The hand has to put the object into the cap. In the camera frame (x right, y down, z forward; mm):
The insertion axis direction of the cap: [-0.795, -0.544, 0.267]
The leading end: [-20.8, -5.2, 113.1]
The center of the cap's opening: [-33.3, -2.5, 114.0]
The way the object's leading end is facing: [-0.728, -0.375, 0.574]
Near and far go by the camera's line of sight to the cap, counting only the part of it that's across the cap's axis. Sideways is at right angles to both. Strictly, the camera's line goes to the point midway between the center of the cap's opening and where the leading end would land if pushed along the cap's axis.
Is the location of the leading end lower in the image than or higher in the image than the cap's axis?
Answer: higher
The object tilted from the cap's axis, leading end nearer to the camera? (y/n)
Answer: no
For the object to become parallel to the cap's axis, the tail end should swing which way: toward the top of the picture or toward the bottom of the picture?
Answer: down
